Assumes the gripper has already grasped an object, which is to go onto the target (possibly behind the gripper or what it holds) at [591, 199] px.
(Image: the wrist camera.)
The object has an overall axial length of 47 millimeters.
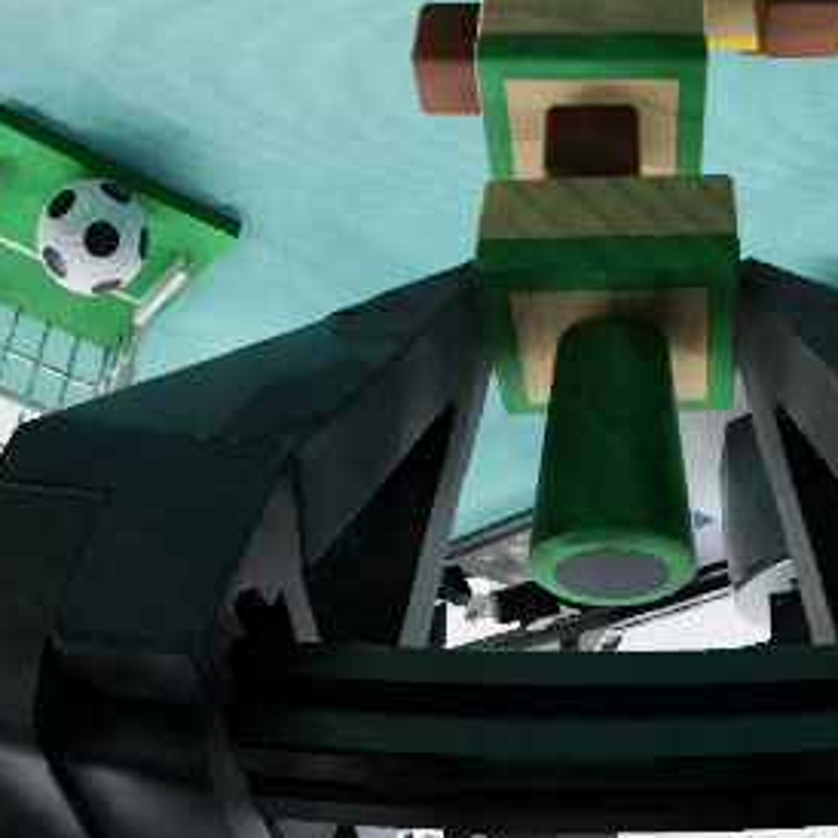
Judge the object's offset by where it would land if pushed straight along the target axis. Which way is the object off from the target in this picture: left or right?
right
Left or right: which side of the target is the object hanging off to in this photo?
right
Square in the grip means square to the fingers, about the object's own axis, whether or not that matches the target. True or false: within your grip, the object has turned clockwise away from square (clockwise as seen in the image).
False
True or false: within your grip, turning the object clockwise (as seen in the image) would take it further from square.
False
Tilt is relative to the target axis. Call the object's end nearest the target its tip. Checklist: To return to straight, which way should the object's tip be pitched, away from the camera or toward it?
The tip should be pitched 5° toward the camera.
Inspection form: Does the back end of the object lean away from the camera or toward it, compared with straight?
The back end leans 5° toward the camera.
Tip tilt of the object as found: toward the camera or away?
As found, the tip is tilted 5° away from the camera.
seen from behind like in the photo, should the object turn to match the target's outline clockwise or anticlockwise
clockwise
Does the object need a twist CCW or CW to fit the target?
It needs a 2° twist CW.
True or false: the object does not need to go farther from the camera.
True
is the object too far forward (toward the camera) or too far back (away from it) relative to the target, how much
too far back, 2.0 mm
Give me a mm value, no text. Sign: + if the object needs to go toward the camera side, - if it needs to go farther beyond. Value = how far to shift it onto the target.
2.0
